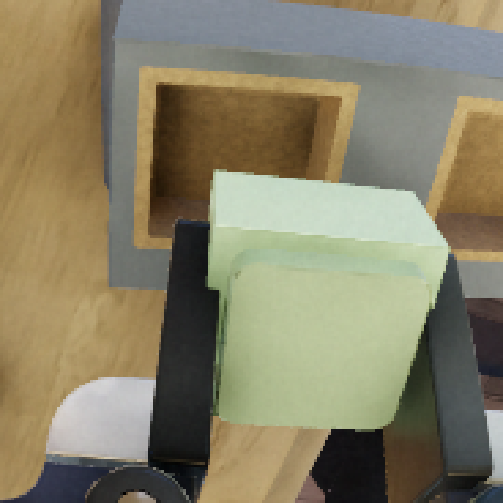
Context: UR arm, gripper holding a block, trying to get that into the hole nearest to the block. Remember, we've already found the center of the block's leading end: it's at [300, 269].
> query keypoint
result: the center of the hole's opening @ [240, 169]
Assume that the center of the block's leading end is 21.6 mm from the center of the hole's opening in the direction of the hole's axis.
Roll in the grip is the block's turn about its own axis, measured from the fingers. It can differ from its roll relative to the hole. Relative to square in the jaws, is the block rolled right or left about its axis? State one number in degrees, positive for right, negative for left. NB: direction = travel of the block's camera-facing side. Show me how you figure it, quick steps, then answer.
Across its leading end, its midline runs from [203, 261] to [393, 277]
Square in the fingers, that would run from [204, 259] to [392, 279]
So it's rolled about 1° left
Final answer: -1

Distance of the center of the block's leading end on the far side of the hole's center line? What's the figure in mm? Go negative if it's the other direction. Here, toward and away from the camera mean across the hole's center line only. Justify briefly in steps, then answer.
Leading end at [300, 269], hole at [240, 169]
Gap along the axis ≈ 21.6 mm
Pushed straight in, it lands at [283, 197]
Its miss has a component of 36.2 px farther from the camera
Scale that way ≈ 4.54 px/mm
Offset = 36.2 / 4.54 = 8.0 mm
Final answer: 8.0

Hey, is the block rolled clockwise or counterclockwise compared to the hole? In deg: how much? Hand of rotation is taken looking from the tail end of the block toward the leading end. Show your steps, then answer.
Across its leading end, its midline runs from [203, 261] to [393, 277]
Matched to the hole, that would run from [203, 262] to [393, 276]
So it's rolled about 1° clockwise
Final answer: Clockwise, 1°

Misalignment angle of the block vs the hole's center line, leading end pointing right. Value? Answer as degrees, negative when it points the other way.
1

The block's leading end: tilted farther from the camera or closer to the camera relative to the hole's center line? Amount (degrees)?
Farther, 10°

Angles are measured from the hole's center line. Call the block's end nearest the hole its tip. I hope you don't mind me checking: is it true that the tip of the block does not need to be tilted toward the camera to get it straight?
No

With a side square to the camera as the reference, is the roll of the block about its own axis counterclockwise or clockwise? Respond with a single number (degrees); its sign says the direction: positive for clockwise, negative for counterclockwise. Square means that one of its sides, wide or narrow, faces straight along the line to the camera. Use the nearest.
21
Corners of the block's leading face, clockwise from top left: [214, 169], [414, 191], [373, 353], [195, 340]
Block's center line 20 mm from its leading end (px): [317, 340]
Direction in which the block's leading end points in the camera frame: [-0.06, -0.43, 0.90]
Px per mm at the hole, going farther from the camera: 4.7
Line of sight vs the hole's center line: 31°
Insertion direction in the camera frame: [-0.10, -0.58, 0.81]
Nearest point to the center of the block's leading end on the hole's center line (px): [251, 240]
